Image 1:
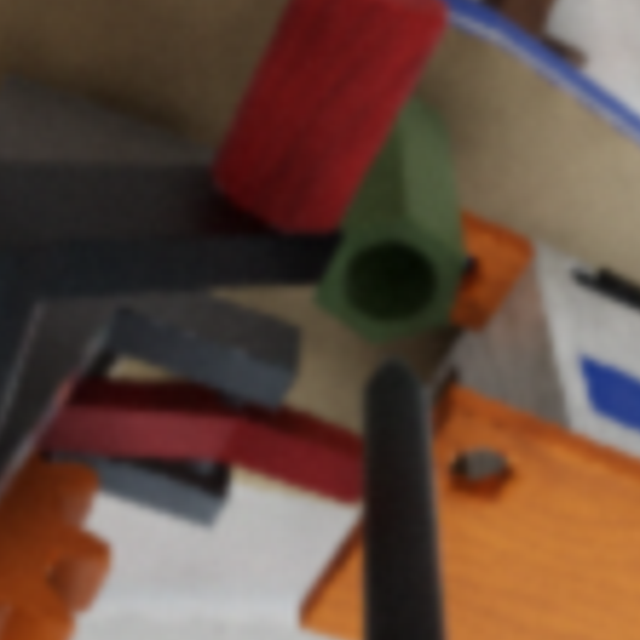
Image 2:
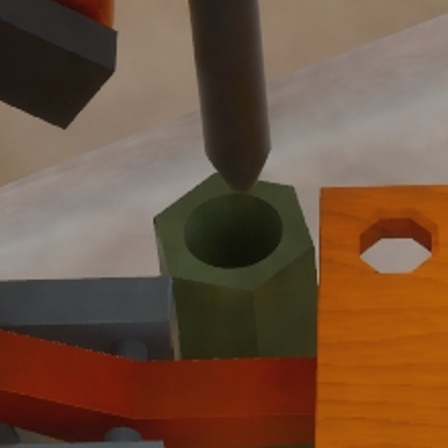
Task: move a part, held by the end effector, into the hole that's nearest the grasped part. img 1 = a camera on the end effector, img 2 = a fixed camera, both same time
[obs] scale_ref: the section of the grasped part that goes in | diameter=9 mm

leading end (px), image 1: [393, 366]
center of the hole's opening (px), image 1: [389, 282]
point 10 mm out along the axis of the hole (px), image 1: [391, 321]
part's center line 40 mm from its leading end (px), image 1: [402, 582]
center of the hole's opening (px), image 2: [233, 230]
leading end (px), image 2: [241, 181]
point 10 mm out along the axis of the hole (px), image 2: [228, 181]
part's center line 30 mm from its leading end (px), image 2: [225, 21]
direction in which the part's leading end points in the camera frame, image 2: [0.07, 0.69, 0.72]
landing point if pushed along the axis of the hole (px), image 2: [248, 252]
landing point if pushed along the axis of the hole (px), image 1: [390, 308]
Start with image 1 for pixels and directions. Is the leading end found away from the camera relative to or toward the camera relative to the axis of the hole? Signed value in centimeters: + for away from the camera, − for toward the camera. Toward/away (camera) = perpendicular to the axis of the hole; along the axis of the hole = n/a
+0.5
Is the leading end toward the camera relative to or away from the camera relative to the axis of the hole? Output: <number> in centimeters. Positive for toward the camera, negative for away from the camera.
-0.5
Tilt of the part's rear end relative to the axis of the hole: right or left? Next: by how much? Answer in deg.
right, 0.1°
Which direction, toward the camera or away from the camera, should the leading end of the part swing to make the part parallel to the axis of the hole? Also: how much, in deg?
0.0°
